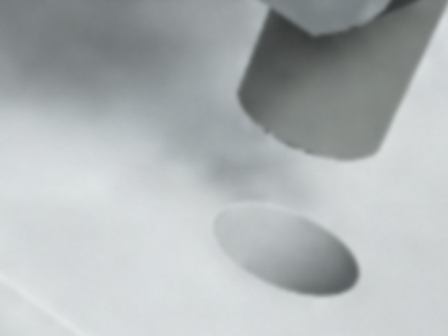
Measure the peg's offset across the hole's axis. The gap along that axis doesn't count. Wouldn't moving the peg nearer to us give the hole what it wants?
Yes

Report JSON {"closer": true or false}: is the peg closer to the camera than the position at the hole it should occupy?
{"closer": false}

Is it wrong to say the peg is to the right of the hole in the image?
Yes
